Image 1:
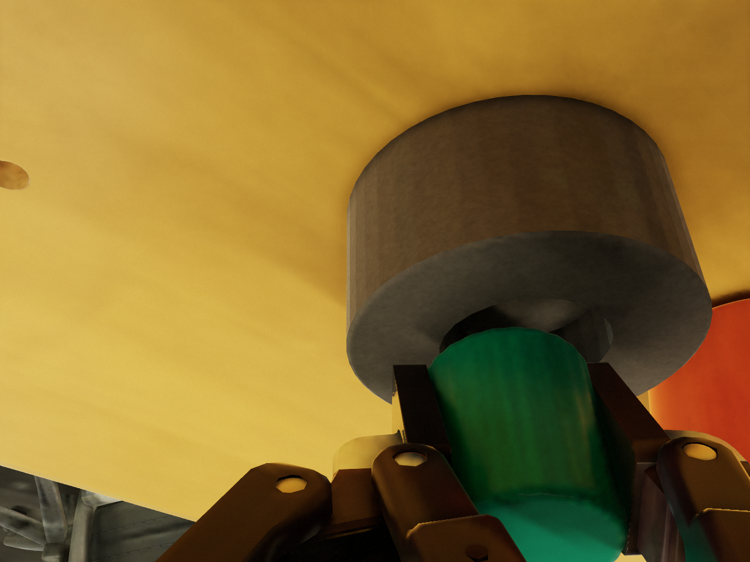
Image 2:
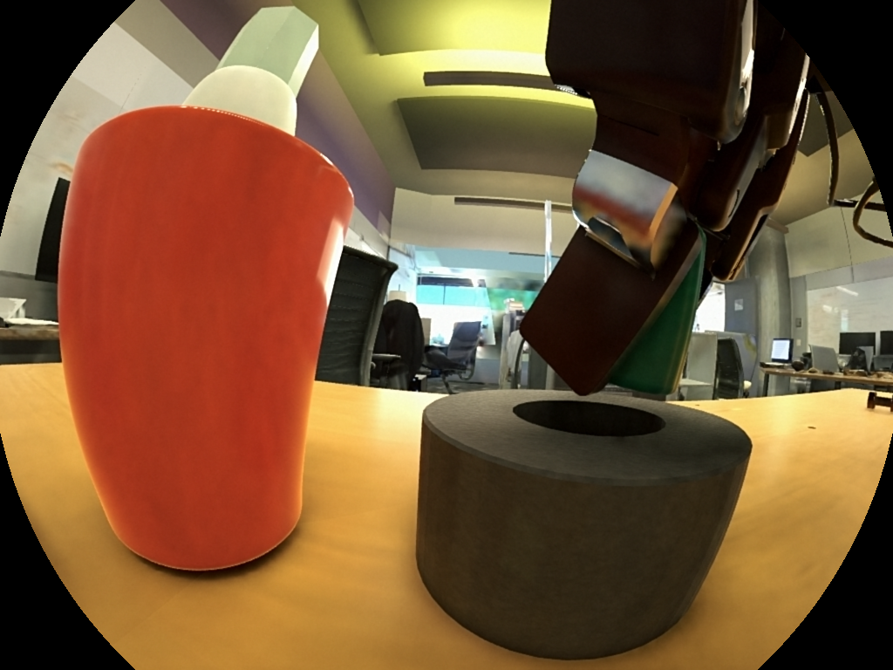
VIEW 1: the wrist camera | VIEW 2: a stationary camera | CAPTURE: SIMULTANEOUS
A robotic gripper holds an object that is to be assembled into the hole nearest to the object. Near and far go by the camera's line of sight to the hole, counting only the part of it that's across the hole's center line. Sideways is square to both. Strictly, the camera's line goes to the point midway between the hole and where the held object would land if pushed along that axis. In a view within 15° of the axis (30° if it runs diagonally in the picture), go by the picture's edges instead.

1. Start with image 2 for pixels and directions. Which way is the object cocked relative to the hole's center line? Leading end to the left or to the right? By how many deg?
left, 12°
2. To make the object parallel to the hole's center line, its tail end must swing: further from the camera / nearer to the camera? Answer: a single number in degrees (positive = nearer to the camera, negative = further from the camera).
-4
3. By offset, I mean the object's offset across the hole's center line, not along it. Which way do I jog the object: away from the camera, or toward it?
toward
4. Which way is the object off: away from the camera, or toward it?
away
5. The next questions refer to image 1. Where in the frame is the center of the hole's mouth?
(525, 348)
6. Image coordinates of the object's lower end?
(503, 382)
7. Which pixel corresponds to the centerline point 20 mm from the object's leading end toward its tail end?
(517, 461)
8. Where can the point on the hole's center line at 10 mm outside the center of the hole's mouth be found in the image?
(531, 388)
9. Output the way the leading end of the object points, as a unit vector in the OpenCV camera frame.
[-0.01, -0.65, 0.76]
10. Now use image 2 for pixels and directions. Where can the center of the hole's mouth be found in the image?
(589, 414)
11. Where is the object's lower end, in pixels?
(610, 373)
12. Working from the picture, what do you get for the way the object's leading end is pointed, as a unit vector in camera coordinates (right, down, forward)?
[-0.22, 0.96, 0.15]
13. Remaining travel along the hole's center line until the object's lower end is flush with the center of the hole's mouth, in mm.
9.7 mm
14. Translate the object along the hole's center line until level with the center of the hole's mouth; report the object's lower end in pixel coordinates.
(606, 412)
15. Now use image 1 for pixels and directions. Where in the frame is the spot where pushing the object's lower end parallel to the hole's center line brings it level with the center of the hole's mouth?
(498, 343)
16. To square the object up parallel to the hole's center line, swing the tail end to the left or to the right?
left
